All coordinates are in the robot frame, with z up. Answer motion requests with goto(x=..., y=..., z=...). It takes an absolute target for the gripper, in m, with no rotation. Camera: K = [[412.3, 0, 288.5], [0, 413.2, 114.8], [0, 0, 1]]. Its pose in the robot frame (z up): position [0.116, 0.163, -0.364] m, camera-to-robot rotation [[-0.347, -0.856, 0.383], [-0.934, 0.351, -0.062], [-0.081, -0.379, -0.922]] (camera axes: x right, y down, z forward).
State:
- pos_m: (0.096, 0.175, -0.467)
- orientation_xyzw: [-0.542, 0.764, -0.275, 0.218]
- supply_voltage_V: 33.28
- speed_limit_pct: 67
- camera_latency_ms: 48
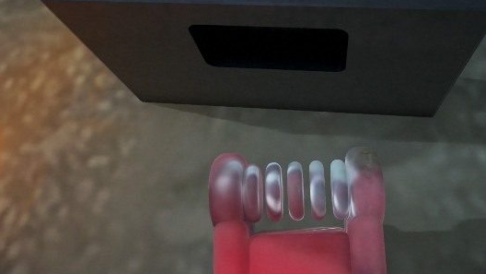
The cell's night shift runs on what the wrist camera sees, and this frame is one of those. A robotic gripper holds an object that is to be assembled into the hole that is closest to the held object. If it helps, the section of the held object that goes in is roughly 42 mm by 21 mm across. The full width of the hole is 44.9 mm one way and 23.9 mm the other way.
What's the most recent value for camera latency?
48 ms

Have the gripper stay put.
goto(x=0.096, y=0.175, z=-0.467)

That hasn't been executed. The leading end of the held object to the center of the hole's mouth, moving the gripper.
goto(x=0.128, y=0.171, z=-0.469)
